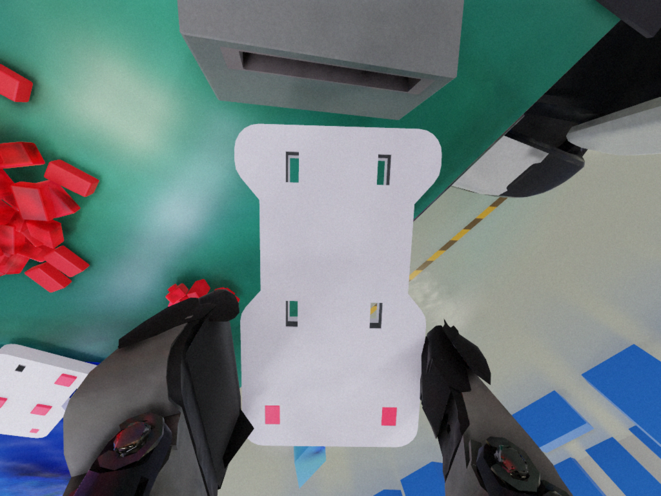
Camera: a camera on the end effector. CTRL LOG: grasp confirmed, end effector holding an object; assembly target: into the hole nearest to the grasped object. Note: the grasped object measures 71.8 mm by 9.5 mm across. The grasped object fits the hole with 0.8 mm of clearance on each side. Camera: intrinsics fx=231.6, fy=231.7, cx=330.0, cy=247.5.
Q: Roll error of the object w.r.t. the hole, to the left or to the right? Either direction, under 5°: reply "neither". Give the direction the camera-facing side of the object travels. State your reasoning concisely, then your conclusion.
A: Across its leading end, its midline runs from (249, 128) to (427, 134)
Matched to the hole, that would run from (244, 121) to (418, 140)
So it's rolled about 12° to the left
Final answer: left
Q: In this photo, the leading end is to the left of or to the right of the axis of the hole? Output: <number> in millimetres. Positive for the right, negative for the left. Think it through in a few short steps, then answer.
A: Leading end at (338, 131), hole at (334, 74)
Gap along the axis ≈ 27.7 mm
Pushed straight in, it lands at (340, 44)
Its miss has a component of 5.4 px to the right
Scale that way ≈ 2.64 px/mm
Offset = 5.4 / 2.64 = 2.0 mm
Final answer: +2.0
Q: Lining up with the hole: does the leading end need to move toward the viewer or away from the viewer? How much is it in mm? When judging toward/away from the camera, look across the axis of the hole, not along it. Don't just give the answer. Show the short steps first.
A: Leading end at (338, 131), hole at (334, 74)
Gap along the axis ≈ 27.7 mm
Pushed straight in, it lands at (340, 44)
Its miss has a component of 29.3 px toward the viewer
Scale that way ≈ 1.68 px/mm
Offset = 29.3 / 1.68 = 17.4 mm
Final answer: 17.4 mm away
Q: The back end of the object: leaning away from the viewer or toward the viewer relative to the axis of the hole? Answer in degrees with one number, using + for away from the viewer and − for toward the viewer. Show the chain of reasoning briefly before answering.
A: If it were straight, the object would be seen about 73° from end-on
It's seen about 71° from end-on
Its back end leans 73 - 71 = 2° toward the viewer, so its leading end points away from the viewer
Final answer: -2
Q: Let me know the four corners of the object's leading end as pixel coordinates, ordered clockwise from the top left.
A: (244, 123), (433, 129), (421, 138), (253, 133)
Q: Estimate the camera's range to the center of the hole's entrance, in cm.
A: 12.0 cm
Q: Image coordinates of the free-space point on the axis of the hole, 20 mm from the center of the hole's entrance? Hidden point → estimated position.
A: (333, 125)
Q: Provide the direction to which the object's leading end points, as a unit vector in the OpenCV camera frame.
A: [0.03, -0.99, -0.13]
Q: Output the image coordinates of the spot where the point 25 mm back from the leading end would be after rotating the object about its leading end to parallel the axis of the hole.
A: (337, 202)
